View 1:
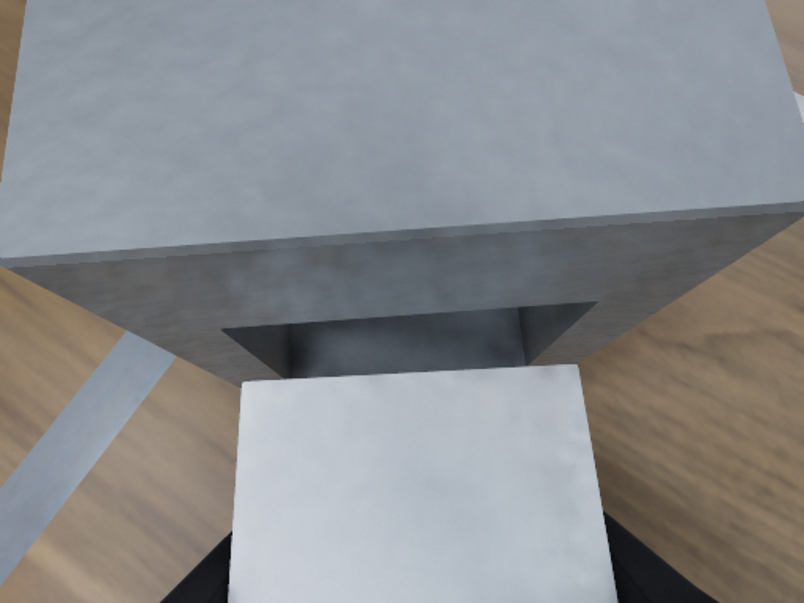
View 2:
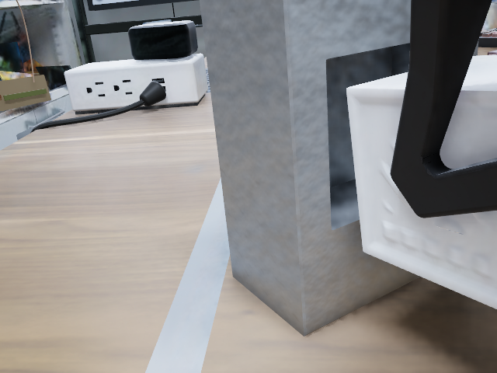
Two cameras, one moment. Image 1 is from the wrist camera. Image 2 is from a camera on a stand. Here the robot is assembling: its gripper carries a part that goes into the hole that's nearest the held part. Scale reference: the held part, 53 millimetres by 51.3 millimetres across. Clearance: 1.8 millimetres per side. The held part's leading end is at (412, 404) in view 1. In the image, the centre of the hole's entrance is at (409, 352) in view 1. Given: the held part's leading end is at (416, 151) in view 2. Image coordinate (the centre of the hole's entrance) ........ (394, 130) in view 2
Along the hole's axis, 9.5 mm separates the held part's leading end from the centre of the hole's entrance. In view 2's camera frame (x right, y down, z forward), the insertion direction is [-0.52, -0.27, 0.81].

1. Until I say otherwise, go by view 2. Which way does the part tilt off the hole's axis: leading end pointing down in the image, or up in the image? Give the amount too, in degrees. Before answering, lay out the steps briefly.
Leading end at (416, 151)
20 mm back along its center line: (471, 160)
If it were straight, that would be at (472, 166)
The difference has a component of 6.0 px up in the image
At about 3.54 px/mm, that's 6.0 / 3.54 = 1.7 mm
Its back end leans asin(1.7 / 20) = 5° that way, so its leading end points down in the image
Answer: 5° down

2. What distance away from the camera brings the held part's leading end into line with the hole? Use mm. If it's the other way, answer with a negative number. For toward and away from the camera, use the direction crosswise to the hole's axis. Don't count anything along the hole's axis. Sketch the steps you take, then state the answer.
View 2: leading end at (416, 151), hole at (394, 130)
View 1: leading end at (412, 404), hole at (409, 352)
Let g be the gap along the axis, d the offset away from view 2's camera, and s the offset downward in view 2
s ≈ 4.7 mm
In view 2 it looks 8.3 mm out along the axis: 0.76 g + 0.65 d - 0.01 s = 8.3
In view 1 it looks -0.3 mm across the axis (right is positive): 0.91 d - 0.4 s = -0.3
Solving: g = 9.5 mm, d = 1.7 mm
Answer: -1.7

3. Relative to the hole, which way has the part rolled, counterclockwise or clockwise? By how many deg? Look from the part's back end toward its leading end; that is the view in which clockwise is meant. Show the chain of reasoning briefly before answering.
Across its leading end, its midline runs from (411, 70) to (421, 225)
Matched to the hole, that would run from (412, 70) to (420, 225)
So it's rolled about 1° counterclockwise
Answer: 1° counterclockwise

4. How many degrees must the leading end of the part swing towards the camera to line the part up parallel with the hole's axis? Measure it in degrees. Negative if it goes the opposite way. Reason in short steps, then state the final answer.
If it were straight, the part would be seen about 52° from end-on
It's seen about 49° from end-on
Its back end leans 52 - 49 = 3° towards the camera, so its leading end points away from the camera
Answer: +3
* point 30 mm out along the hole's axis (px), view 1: (422, 516)
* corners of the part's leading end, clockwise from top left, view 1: (240, 378), (578, 360), (525, 422), (303, 433)
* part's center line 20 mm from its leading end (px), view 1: (417, 512)
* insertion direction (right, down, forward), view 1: [-0.07, -0.96, 0.29]
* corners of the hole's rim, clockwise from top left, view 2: (325, 59), (455, 33), (446, 184), (331, 230)
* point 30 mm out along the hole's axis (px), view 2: (475, 150)
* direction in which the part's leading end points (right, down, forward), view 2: [-0.49, -0.18, 0.85]
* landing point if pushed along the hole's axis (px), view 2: (394, 145)
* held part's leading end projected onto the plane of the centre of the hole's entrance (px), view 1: (408, 357)
